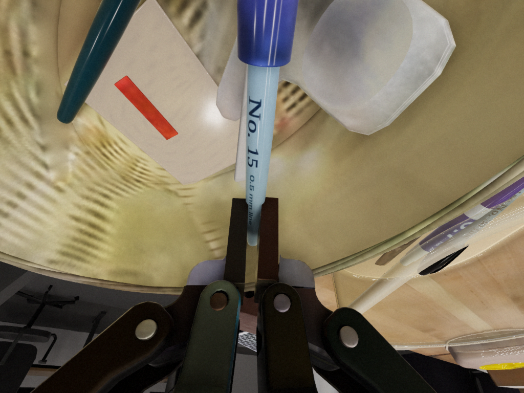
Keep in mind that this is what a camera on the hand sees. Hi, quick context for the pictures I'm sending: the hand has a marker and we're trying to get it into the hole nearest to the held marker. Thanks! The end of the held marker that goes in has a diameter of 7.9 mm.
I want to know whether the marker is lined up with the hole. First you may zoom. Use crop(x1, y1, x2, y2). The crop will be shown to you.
crop(180, 180, 330, 330)
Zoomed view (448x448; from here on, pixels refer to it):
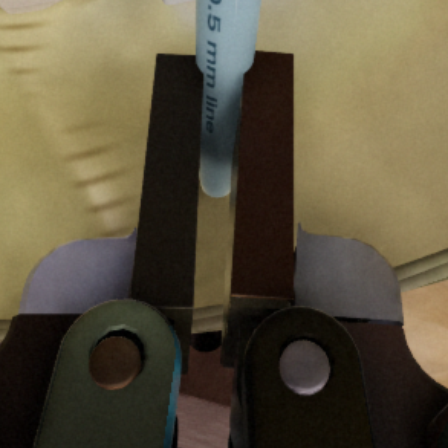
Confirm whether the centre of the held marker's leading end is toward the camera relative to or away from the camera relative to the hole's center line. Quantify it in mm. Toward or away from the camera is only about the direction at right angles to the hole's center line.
2 mm toward
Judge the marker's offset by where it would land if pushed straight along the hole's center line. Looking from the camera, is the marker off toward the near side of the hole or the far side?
Near side
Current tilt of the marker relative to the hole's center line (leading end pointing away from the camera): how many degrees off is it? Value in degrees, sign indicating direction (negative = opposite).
-2
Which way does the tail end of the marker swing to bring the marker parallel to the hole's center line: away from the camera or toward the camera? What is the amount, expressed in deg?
2 degrees toward
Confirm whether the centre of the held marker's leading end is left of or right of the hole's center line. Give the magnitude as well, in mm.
0 mm
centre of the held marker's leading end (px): [216, 186]
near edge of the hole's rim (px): [203, 352]
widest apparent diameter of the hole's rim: 41 px
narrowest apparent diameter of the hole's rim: 40 px
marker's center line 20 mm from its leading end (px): [221, 113]
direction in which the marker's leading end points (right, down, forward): [-0.07, 0.70, 0.71]
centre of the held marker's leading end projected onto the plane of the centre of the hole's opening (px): [203, 340]
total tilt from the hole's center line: 2 degrees
